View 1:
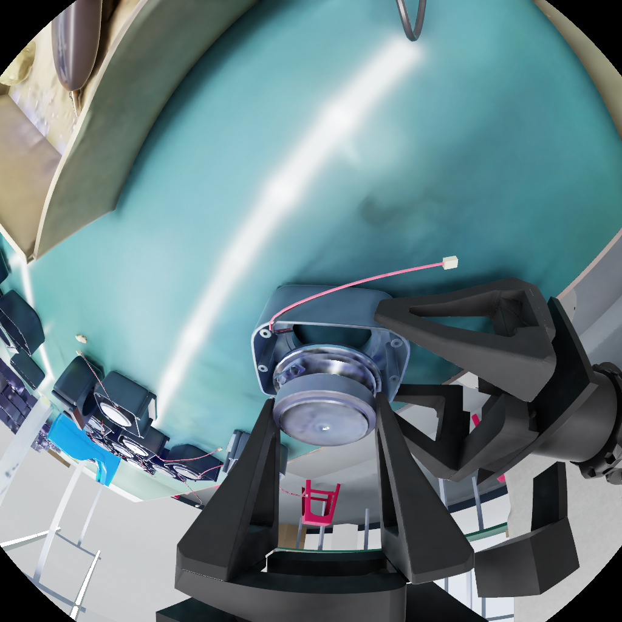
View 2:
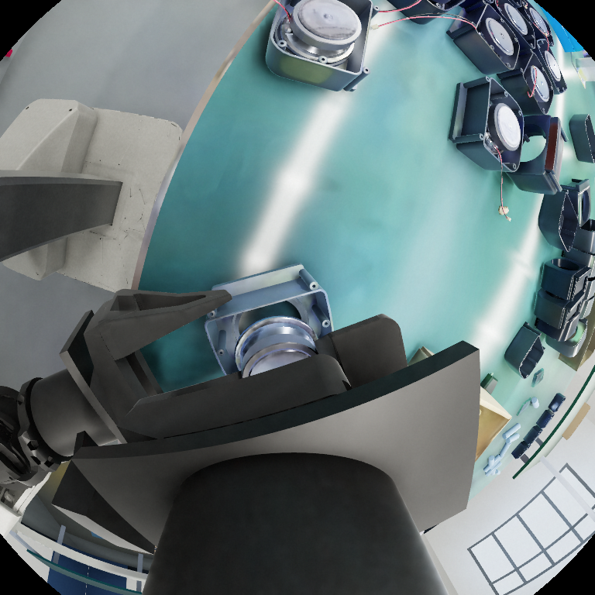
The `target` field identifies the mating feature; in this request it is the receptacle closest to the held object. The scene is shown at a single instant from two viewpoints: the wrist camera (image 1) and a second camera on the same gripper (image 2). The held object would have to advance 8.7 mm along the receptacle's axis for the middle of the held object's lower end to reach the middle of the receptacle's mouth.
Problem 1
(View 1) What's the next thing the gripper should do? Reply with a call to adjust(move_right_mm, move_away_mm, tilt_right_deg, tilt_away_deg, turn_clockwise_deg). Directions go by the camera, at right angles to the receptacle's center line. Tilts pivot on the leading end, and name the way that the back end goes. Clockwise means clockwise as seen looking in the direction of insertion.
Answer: adjust(-0.1, 0.1, 0, 2, 0)
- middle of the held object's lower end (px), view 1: [327, 381]
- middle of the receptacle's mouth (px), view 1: [328, 368]
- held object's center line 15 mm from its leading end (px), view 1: [325, 406]
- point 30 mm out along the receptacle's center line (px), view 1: [323, 419]
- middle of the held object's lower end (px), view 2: [277, 352]
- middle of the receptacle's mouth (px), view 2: [275, 345]
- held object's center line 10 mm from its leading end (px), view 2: [279, 362]
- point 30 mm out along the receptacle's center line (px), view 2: [282, 373]
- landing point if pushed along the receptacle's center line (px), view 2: [275, 345]
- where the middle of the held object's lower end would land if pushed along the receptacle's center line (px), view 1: [328, 368]
